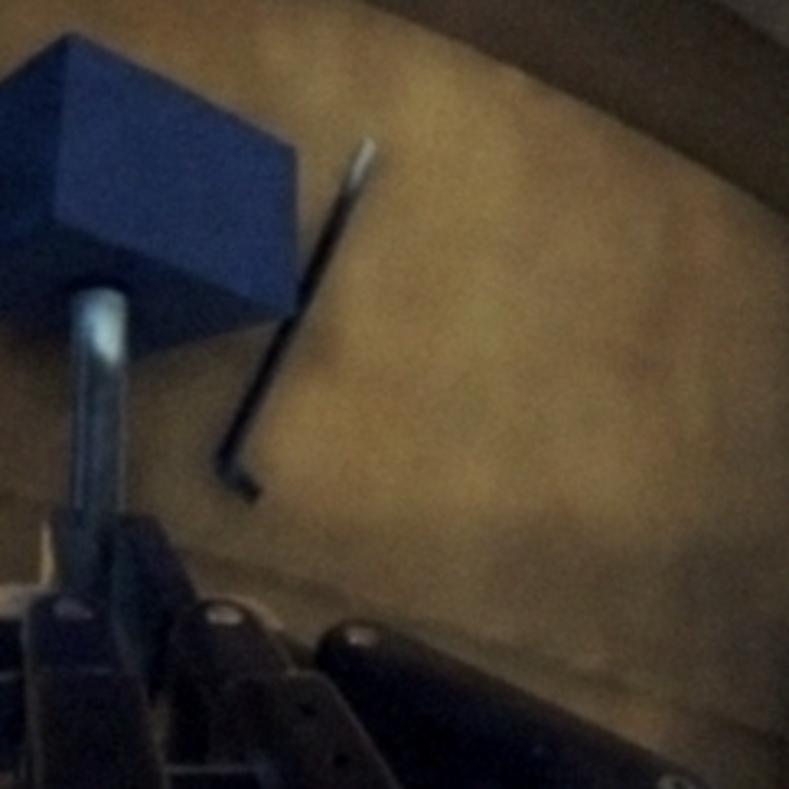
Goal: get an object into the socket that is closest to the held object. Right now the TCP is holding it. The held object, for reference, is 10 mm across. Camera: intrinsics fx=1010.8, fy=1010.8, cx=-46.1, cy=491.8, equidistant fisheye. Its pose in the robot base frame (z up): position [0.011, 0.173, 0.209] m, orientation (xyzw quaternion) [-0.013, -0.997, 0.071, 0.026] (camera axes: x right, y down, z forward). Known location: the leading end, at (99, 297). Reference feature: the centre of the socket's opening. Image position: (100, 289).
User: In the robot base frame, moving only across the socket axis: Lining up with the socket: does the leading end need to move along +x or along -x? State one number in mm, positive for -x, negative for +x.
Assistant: -0.2
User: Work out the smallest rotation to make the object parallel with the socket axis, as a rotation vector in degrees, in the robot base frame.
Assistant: [-1, 0, -3]
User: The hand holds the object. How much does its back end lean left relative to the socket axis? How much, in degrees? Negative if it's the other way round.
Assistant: -4
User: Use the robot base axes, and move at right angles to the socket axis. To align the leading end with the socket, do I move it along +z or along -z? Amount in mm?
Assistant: +z, 1.8 mm
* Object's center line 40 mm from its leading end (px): (94, 508)
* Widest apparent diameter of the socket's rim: 74 px
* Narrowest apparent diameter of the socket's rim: 26 px
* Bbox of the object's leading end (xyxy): [73, 288, 125, 306]
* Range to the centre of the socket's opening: 19.0 cm
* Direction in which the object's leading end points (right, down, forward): [0.05, -0.99, 0.16]
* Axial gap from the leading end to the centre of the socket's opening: 1.1 mm
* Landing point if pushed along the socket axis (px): (99, 292)
